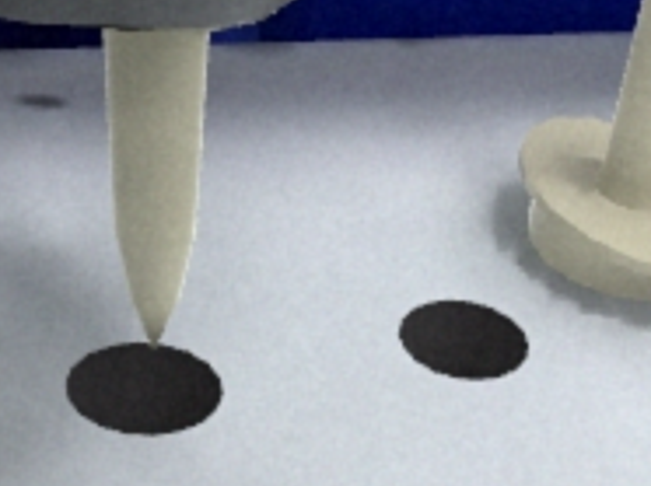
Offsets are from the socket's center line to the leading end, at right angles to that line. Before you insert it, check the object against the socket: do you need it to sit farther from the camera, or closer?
Closer
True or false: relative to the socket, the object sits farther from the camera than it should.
True
